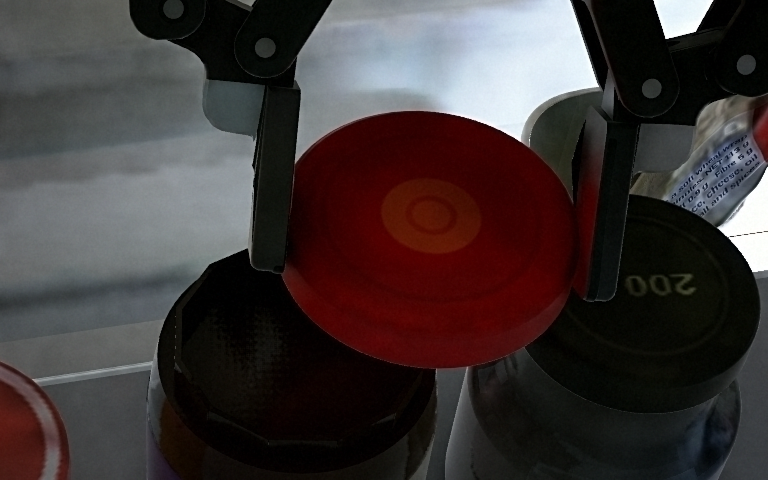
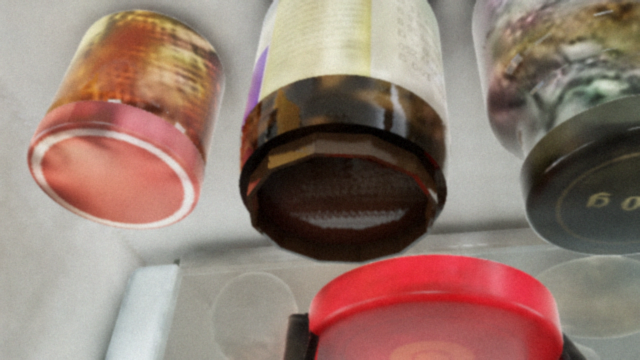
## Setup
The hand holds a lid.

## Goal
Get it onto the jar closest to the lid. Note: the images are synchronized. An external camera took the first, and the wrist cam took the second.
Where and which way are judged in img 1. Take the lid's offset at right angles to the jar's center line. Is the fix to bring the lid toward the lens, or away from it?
Toward the lens, 3.7 mm.
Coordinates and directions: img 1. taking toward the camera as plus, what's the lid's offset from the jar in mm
-3.7 mm
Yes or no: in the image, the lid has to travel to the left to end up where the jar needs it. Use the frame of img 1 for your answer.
Yes
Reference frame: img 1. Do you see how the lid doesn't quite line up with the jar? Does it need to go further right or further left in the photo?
It needs to go further left.
